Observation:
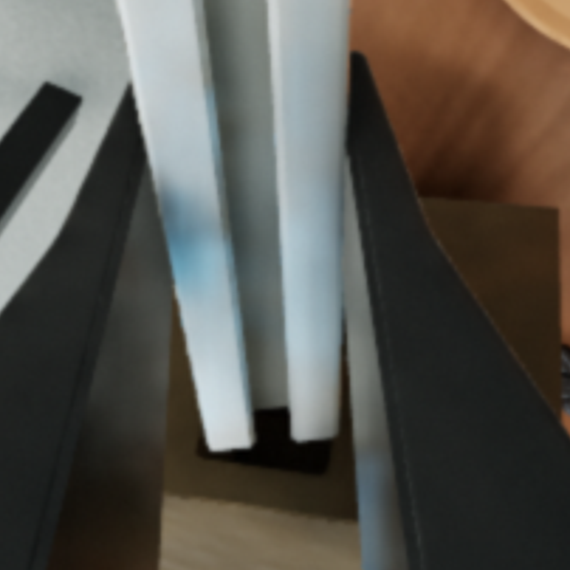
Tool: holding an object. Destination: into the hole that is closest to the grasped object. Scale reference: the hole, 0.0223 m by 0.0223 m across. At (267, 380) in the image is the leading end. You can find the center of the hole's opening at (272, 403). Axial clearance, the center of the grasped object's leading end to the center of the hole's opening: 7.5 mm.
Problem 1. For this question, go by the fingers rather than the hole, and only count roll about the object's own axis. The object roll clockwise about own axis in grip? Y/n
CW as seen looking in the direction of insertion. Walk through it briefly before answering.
Across its leading end, its midline runs from (204, 387) to (331, 373)
Square in the fingers, that would run from (204, 380) to (332, 379)
So it's rolled about 6° counterclockwise
Answer: no

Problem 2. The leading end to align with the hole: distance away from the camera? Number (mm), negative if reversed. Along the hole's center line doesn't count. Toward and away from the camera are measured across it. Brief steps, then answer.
Leading end at (267, 380), hole at (272, 403)
Gap along the axis ≈ 7.5 mm
Pushed straight in, it lands at (273, 403)
Its miss has a component of 0.8 px closer to the camera
Scale that way ≈ 5.4 px/mm
Offset = 0.8 / 5.4 = 0.1 mm
Answer: 0.1

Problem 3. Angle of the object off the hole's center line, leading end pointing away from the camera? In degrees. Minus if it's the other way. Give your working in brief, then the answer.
If it were straight, the object would be seen about 31° from end-on
It's seen about 25° from end-on
Its back end leans 31 - 25 = 6° closer to the camera, so its leading end points farther from the camera
Answer: 6

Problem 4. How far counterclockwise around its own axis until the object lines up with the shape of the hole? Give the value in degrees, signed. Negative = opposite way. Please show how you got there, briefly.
Across its leading end, its midline runs from (204, 387) to (331, 373)
Matched to the hole, that would run from (205, 369) to (331, 391)
So it's rolled about 17° counterclockwise
Answer: -17

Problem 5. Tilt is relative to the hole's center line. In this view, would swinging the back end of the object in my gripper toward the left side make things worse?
No

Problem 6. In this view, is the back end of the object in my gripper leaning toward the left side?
No

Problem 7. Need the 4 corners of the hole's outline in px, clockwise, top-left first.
(225, 338), (347, 352), (326, 476), (193, 457)

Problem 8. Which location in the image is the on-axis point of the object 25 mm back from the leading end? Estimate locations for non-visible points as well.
(261, 303)

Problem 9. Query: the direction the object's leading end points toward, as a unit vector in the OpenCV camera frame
[0.03, 0.70, 0.71]

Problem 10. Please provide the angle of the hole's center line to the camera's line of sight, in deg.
30

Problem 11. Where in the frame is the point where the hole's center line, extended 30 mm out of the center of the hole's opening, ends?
(249, 300)

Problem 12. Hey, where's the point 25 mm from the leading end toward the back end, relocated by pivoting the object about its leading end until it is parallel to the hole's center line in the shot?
(247, 290)

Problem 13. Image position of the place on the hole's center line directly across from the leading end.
(267, 379)

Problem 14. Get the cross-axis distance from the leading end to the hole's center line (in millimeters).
0.2
